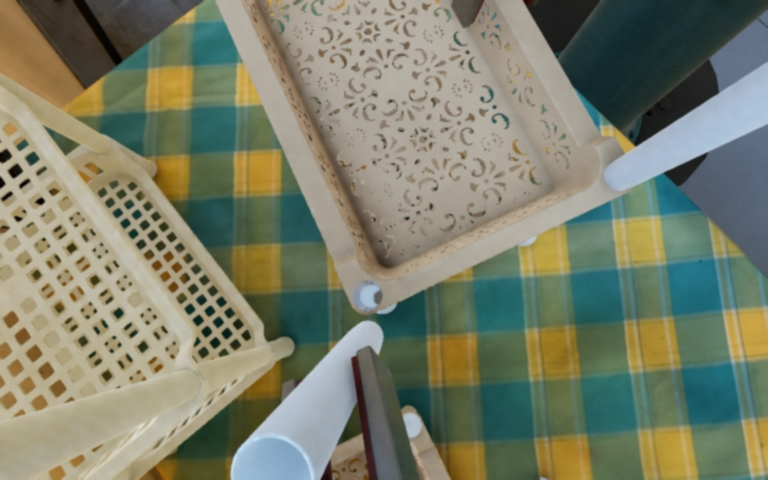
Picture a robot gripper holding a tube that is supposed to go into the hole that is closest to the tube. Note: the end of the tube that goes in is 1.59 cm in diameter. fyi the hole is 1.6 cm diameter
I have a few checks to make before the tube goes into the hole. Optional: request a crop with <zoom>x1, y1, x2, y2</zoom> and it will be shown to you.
<zoom>290, 270, 470, 450</zoom>
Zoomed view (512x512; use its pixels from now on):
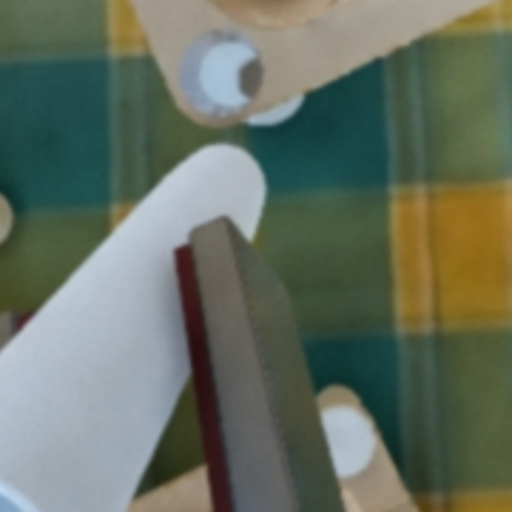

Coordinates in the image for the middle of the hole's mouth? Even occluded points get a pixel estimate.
[221, 72]

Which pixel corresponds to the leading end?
[222, 187]

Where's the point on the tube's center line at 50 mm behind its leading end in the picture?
[160, 279]

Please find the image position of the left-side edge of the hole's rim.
[177, 72]

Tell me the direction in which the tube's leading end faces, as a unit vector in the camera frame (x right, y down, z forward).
[0.12, -0.01, 0.99]

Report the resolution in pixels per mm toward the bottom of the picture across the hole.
5.3

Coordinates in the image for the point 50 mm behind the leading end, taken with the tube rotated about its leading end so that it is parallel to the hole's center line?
[199, 217]

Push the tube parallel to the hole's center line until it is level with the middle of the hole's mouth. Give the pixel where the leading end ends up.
[228, 180]

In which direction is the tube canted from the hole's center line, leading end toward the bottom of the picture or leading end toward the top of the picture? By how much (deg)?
Up, 9.2 degrees

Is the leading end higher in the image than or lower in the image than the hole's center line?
Lower

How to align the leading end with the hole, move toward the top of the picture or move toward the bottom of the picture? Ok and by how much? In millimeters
Up, 20 mm

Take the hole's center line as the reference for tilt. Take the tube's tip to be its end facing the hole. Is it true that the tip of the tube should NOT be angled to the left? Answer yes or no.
no

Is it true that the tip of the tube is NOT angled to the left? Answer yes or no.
yes
